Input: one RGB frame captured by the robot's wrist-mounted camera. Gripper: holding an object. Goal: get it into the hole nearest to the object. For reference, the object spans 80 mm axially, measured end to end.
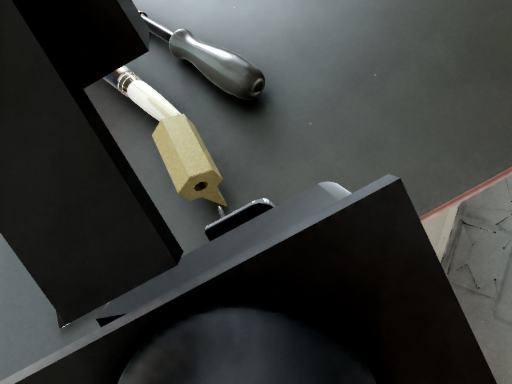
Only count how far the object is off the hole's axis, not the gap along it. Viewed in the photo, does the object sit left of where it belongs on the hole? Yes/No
No

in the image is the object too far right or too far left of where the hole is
too far right

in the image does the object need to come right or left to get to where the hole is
left

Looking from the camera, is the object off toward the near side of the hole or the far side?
Near side
